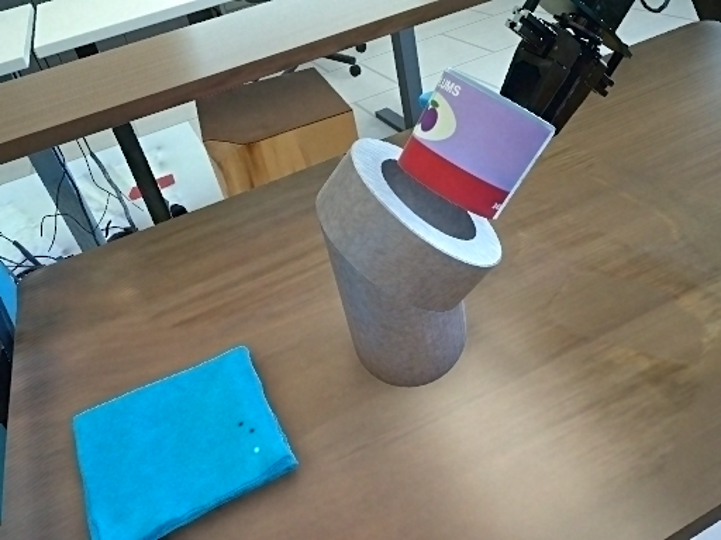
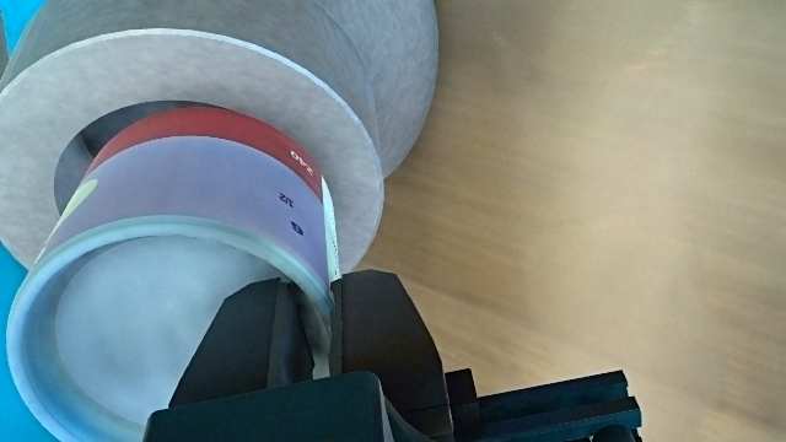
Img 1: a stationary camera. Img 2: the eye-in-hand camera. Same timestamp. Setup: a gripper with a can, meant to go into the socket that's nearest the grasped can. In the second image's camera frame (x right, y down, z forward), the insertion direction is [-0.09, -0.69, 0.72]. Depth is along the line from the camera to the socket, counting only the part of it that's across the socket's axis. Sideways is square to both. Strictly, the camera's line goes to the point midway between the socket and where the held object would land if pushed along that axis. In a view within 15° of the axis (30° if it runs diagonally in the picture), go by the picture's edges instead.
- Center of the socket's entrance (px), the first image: (429, 198)
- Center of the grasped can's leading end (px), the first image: (446, 189)
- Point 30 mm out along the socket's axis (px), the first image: (464, 156)
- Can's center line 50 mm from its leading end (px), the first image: (495, 108)
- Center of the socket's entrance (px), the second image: (187, 204)
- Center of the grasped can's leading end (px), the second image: (209, 221)
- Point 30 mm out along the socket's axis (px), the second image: (175, 289)
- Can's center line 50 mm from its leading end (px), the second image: (183, 347)
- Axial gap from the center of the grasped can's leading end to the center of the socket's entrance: 8.3 mm
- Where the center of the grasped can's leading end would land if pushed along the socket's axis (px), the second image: (211, 199)
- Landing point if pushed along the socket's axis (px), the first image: (437, 200)
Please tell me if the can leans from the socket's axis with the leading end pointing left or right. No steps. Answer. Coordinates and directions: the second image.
Right
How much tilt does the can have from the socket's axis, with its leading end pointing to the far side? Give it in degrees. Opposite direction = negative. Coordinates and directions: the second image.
12
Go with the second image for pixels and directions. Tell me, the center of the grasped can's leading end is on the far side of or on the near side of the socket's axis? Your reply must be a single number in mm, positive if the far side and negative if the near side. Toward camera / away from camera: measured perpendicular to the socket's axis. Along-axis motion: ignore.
-2.5
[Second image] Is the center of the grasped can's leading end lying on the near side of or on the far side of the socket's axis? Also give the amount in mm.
Near side, 2.5 mm
